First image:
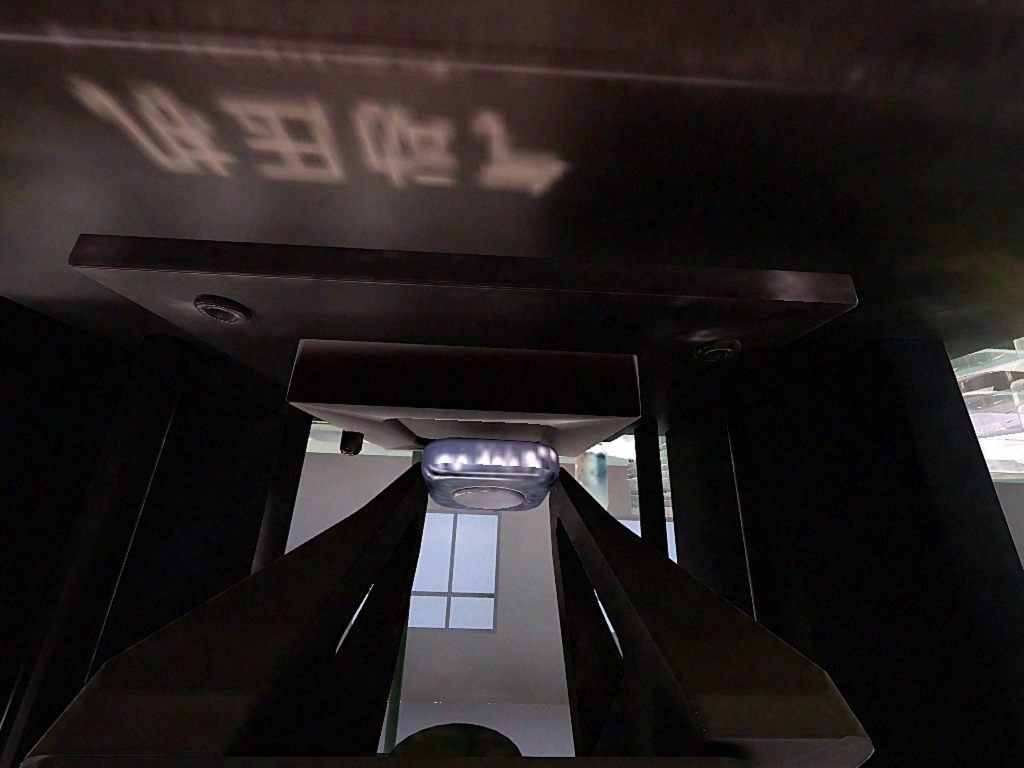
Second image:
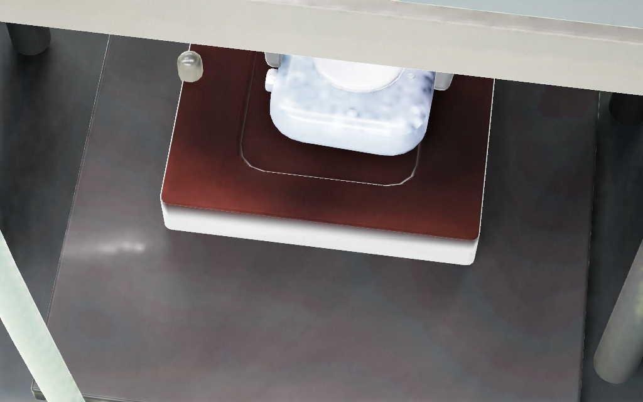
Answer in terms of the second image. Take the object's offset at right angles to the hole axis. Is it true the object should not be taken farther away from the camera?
No
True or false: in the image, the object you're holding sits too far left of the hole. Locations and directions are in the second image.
False
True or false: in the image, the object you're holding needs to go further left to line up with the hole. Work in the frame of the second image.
True
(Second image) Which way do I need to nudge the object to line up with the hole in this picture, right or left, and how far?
Left, 5 mm
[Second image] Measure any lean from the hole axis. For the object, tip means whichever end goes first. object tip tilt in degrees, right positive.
-2
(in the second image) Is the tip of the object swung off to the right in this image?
No.
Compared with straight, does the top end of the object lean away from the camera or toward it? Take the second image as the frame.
away
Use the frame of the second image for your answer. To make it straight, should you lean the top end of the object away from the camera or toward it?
toward
